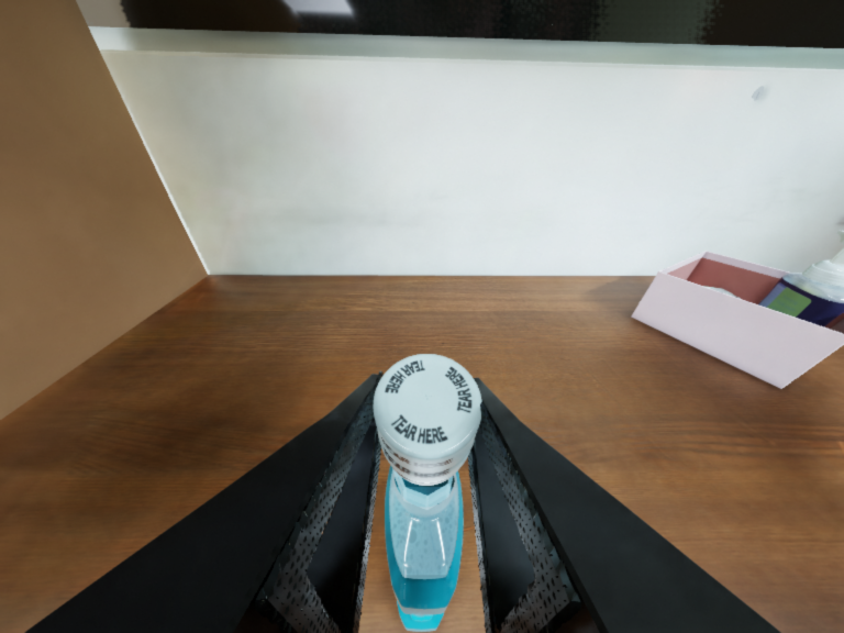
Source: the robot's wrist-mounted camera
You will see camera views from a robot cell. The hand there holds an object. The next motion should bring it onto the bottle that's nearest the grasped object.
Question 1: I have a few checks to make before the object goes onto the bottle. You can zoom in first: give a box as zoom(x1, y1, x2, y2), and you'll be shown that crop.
zoom(290, 250, 540, 500)
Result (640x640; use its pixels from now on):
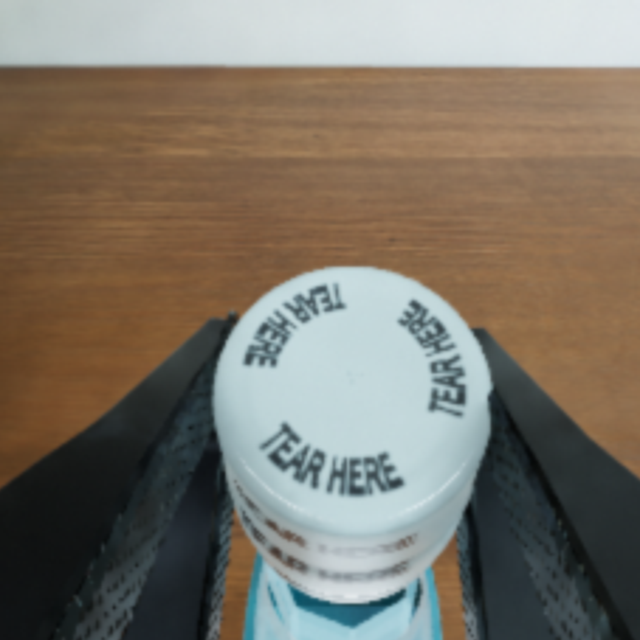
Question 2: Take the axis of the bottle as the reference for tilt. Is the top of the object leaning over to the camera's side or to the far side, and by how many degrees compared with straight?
To the camera's side, 11 degrees.
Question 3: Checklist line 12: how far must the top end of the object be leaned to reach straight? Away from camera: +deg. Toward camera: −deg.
11°
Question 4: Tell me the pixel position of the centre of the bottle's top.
(346, 545)
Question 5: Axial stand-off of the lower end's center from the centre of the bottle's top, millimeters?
21 mm
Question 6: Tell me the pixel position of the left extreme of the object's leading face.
(240, 469)
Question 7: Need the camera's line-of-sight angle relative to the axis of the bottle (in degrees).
24°
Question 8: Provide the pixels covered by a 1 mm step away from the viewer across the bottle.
6.4
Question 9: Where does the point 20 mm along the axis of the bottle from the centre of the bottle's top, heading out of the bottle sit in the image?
(349, 482)
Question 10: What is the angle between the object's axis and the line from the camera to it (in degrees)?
18°
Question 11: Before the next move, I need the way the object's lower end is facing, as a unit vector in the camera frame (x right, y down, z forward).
[0.00, 0.68, 0.73]
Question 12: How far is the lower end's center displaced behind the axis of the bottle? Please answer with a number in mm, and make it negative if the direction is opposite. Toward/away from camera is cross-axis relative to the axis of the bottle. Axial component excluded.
0
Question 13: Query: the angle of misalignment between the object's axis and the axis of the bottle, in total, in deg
11°
